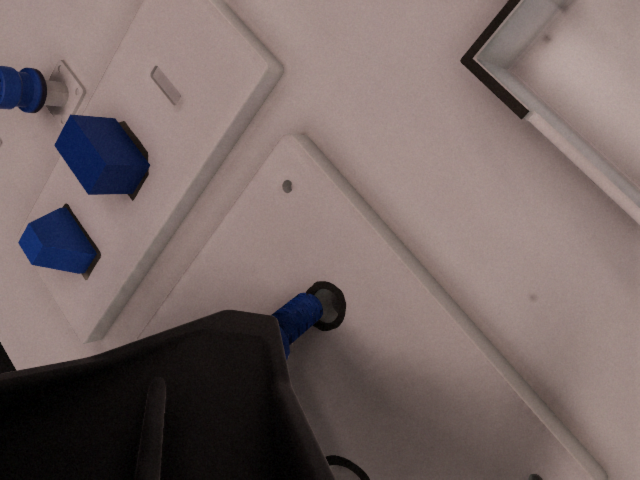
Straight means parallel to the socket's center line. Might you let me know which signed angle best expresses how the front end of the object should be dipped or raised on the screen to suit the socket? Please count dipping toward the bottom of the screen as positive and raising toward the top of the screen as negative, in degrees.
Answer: +15°

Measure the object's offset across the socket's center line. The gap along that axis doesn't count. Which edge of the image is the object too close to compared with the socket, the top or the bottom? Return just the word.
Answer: top

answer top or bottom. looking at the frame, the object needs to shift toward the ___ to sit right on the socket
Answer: bottom

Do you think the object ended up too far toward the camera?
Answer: No

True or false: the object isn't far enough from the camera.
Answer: False
